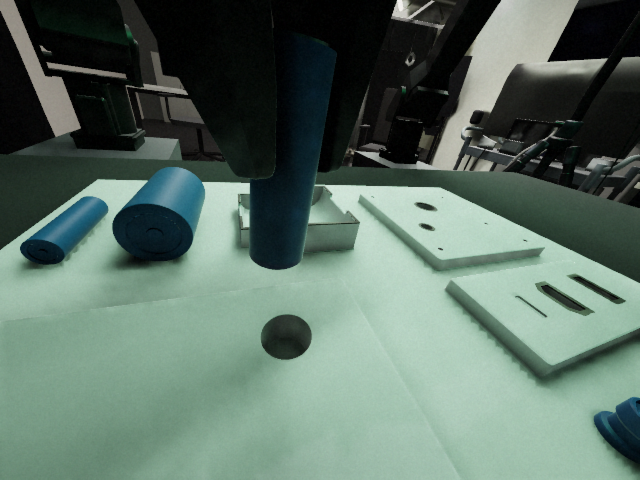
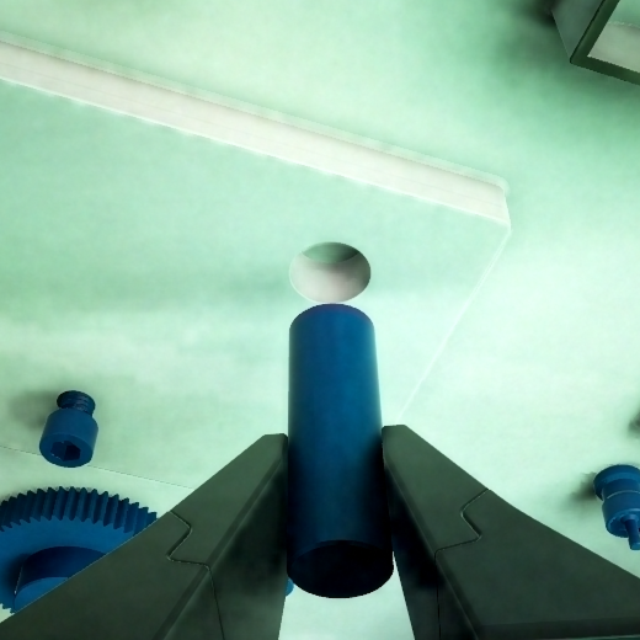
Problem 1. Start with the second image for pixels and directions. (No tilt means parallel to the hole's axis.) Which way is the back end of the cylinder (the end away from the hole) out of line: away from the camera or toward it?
Away from the camera
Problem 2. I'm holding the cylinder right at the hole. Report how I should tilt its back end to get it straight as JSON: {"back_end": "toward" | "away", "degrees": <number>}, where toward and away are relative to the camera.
{"back_end": "toward", "degrees": 2.0}
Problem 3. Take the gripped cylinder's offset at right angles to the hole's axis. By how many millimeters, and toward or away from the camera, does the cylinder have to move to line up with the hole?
9.4 mm away from the camera.
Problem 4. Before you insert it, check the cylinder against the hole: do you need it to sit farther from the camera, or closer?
Farther
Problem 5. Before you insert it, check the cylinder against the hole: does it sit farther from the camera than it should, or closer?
Closer
